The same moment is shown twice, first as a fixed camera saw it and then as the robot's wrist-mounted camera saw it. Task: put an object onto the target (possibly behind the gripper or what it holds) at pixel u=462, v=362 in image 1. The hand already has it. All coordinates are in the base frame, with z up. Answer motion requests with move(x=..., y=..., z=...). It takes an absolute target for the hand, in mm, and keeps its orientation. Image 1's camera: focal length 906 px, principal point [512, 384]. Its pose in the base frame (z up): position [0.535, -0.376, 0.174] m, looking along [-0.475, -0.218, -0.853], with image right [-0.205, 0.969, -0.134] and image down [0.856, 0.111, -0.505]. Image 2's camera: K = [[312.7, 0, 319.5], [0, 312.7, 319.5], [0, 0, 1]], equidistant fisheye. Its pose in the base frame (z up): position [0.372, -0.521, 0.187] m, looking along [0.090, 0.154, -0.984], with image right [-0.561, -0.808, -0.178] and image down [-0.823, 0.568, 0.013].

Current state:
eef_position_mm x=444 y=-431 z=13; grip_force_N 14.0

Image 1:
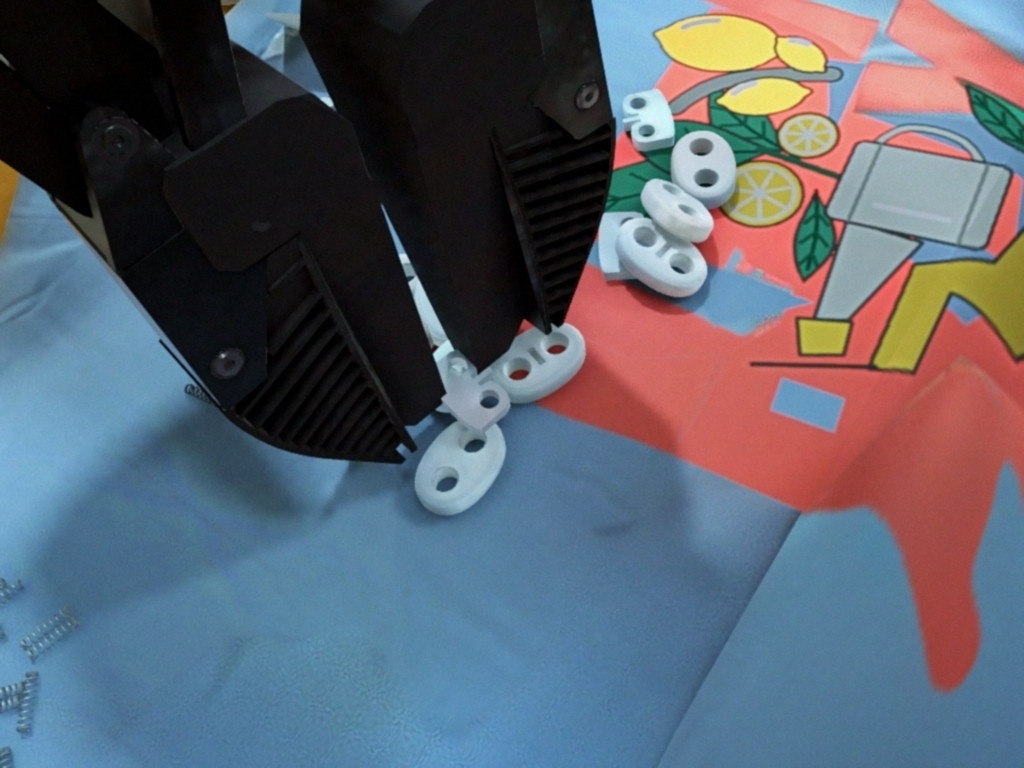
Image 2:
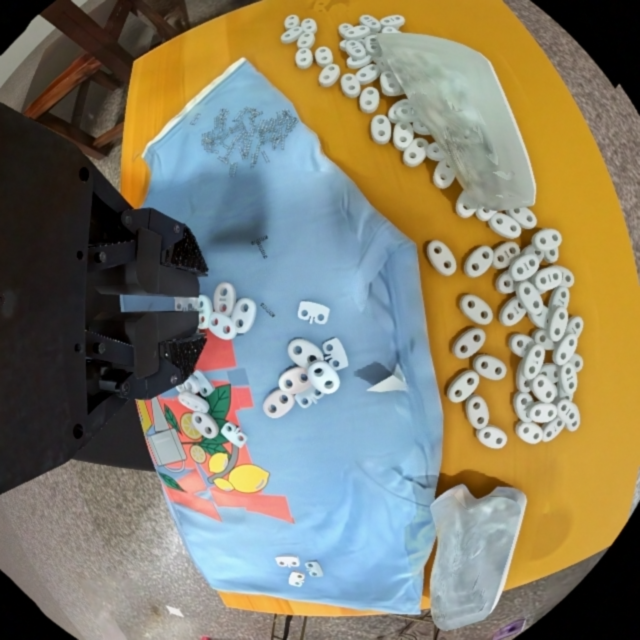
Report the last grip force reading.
14.0 N
